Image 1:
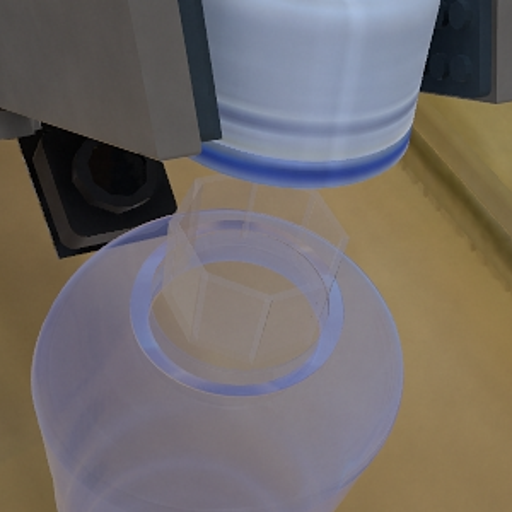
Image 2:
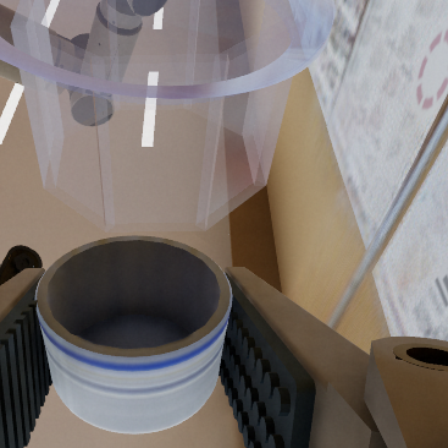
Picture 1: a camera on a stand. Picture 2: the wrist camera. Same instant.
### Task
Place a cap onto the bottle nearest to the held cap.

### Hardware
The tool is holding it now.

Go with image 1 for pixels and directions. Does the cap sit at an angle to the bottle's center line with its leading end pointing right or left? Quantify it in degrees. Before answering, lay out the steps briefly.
Leading end at (281, 112)
10 mm back along its center line: (288, 37)
If it were straight, that would be at (296, 46)
The difference has a component of 9.6 px left
At about 8.69 px/mm, that's 9.6 / 8.69 = 1.1 mm
Its back end leans asin(1.1 / 10) = 6° that way, so its leading end points right
Answer: 6° right
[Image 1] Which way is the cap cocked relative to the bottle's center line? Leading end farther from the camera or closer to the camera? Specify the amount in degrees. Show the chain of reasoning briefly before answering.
If it were straight, the cap would be seen about 52° from end-on
It's seen about 60° from end-on
Its back end leans 60 - 52 = 8° farther from the camera, so its leading end points closer to the camera
Answer: 8° closer
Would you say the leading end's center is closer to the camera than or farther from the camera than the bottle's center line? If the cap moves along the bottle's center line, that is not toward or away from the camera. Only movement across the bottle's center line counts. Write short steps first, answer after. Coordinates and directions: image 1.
Image 1: leading end at (281, 112), bottle at (264, 230)
Image 2: leading end at (133, 287), bottle at (154, 159)
Let g be the gap along the axis, d the offset away from image 1's camera, and s the offset to the right in image 1
s ≈ -1.5 mm
In image 1 it looks 15.3 mm out along the axis: 0.68 g + 0.73 d + 0.01 s = 15.3
In image 2 it looks -3.3 mm across the axis (right is positive): 0.62 d + 0.79 s = -3.3
Solving: g = 26.2 mm, d = -3.4 mm
Answer: Closer
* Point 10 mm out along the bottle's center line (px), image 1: (275, 186)
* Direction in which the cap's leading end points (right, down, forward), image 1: [-0.23, 0.68, 0.69]
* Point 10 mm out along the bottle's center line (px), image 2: (153, 221)
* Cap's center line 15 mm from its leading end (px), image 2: (134, 348)
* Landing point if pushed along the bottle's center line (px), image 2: (129, 151)
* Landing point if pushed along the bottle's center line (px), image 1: (250, 243)
